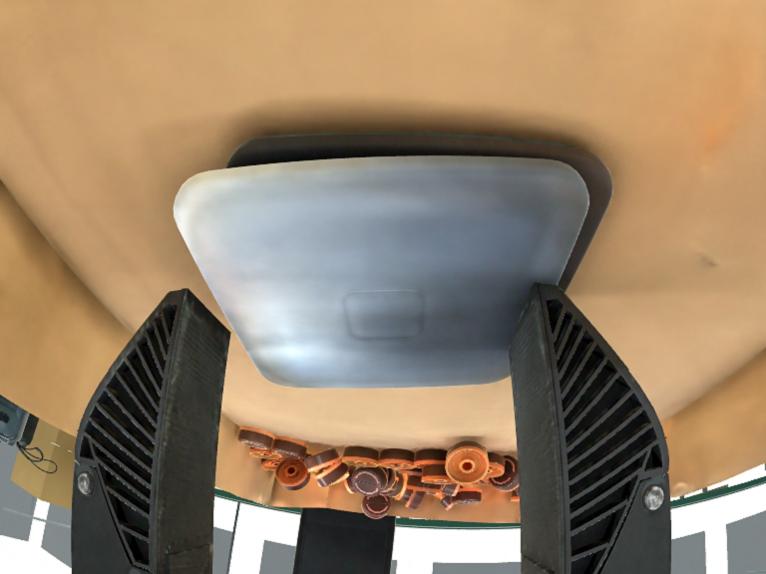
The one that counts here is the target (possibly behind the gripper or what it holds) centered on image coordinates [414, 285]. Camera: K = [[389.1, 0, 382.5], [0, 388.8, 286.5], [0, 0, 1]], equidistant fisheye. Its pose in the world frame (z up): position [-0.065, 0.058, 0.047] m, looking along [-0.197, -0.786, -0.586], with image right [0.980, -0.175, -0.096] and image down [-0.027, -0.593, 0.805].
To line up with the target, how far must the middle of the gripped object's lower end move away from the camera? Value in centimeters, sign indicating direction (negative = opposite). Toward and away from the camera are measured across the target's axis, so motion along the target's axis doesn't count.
0.0
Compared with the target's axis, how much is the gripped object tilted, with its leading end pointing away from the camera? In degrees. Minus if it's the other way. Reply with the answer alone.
4
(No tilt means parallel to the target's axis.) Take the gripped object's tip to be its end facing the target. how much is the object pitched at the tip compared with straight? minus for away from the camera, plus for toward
-4°
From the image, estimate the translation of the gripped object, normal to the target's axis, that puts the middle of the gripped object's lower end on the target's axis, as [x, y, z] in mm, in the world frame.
[6.3, -1.4, 0.0]
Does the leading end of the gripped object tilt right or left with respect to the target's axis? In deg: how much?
Left, 5°
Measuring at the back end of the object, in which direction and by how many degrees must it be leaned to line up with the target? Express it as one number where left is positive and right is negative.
+5°
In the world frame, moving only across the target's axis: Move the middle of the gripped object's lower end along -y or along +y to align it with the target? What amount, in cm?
-y, 0.1 cm
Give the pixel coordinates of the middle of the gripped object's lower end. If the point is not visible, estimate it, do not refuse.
[384, 305]
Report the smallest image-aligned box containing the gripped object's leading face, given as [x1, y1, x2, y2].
[161, 163, 598, 379]
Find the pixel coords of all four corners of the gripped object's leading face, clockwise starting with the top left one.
[161, 177], [598, 163], [509, 375], [268, 379]
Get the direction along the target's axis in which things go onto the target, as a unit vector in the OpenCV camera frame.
[0.10, -0.80, 0.59]
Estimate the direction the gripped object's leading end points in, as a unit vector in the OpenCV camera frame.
[0.00, -0.77, 0.64]
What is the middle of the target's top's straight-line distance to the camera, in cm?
8.9 cm
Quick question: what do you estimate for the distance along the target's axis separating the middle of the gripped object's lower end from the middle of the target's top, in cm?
0.6 cm
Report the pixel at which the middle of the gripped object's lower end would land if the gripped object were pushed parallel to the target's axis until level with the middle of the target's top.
[386, 282]
